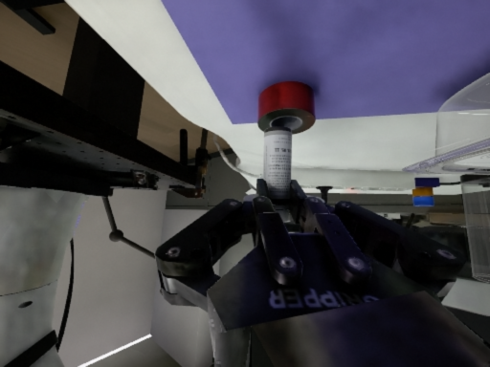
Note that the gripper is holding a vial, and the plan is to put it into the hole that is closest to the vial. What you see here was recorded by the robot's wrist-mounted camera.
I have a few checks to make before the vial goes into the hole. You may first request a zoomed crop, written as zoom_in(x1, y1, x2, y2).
zoom_in(180, 80, 350, 250)
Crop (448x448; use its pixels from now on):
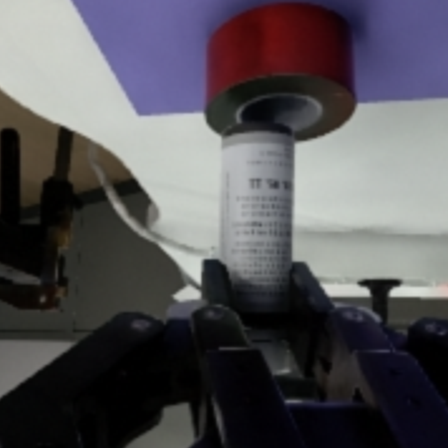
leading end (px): (257, 130)
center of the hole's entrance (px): (278, 115)
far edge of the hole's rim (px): (277, 132)
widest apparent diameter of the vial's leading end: 73 px
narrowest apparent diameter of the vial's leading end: 20 px
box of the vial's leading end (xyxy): [222, 119, 294, 139]
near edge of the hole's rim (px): (279, 96)
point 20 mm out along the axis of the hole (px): (278, 169)
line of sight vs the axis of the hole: 63°
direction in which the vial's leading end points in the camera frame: [0.02, -1.00, -0.01]
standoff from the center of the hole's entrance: 10.5 mm
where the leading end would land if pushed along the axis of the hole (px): (258, 100)
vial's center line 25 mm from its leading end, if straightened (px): (257, 203)
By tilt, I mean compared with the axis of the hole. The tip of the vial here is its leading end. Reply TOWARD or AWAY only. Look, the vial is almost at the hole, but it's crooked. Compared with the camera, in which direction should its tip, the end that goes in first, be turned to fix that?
AWAY
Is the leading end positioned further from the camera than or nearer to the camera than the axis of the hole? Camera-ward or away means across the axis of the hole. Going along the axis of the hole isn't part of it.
nearer
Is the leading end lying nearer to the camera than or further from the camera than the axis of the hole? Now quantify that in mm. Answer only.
nearer, 11.4 mm
